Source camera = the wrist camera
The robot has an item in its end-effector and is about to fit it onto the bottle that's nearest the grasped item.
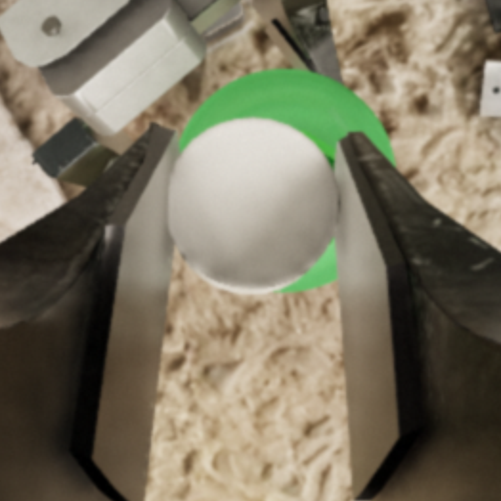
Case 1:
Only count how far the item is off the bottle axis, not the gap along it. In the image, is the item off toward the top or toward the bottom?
Bottom

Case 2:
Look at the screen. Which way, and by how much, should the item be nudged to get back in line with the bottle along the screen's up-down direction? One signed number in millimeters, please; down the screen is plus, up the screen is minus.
-4.0 mm

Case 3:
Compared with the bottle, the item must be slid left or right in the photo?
Right

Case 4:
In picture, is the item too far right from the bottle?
No

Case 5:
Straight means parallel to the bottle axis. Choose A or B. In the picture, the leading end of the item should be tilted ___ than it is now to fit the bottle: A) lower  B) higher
B

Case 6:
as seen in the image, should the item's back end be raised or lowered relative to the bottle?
it should be lowered.

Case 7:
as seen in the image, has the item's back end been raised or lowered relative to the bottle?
it's been raised.

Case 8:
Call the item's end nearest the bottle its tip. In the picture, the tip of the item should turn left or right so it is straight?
right

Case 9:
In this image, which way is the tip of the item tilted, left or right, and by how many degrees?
Left, 3 degrees
